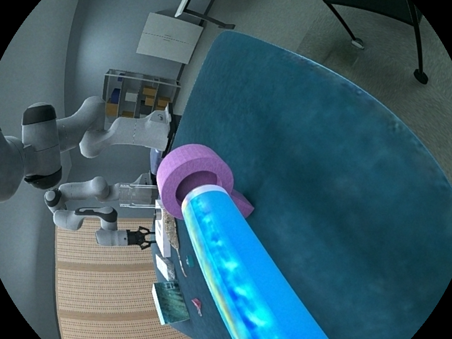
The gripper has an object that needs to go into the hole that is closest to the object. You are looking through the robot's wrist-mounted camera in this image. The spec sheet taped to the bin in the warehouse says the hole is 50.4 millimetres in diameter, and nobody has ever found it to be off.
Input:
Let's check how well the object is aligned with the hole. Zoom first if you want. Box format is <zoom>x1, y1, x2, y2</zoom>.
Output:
<zoom>120, 59, 400, 339</zoom>
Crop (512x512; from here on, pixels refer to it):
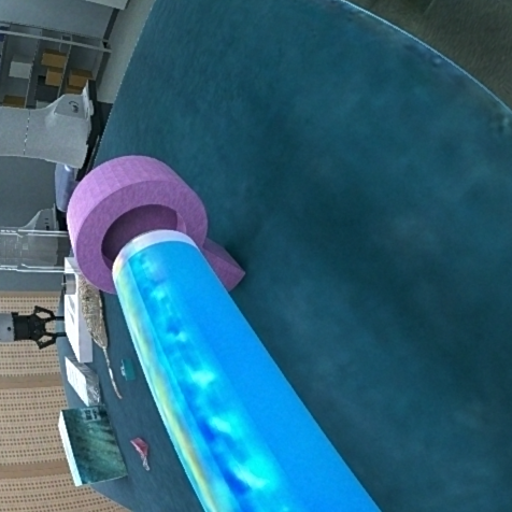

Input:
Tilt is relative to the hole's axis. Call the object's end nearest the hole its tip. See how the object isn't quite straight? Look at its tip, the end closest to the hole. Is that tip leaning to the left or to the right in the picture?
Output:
Right

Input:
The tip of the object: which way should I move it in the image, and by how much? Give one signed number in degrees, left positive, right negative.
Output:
3°

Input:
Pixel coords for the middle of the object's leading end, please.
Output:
x=153, y=260

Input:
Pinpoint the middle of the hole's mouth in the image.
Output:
x=145, y=243

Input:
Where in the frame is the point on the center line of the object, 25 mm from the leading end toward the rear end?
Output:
x=169, y=294

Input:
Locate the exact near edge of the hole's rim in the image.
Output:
x=127, y=211

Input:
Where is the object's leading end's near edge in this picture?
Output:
x=138, y=233

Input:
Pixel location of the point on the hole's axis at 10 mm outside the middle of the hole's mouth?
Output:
x=151, y=254

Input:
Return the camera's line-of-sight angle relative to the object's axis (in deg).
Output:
44

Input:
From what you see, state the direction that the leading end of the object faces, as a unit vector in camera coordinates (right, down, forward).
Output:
[-0.38, -0.49, 0.78]

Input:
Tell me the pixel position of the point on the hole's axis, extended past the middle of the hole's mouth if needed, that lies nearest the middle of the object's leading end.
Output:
x=154, y=260

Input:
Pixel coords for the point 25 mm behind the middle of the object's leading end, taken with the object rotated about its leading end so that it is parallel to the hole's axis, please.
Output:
x=172, y=293

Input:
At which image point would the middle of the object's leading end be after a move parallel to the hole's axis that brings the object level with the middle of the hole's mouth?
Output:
x=144, y=244

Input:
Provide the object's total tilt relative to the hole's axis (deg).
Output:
4
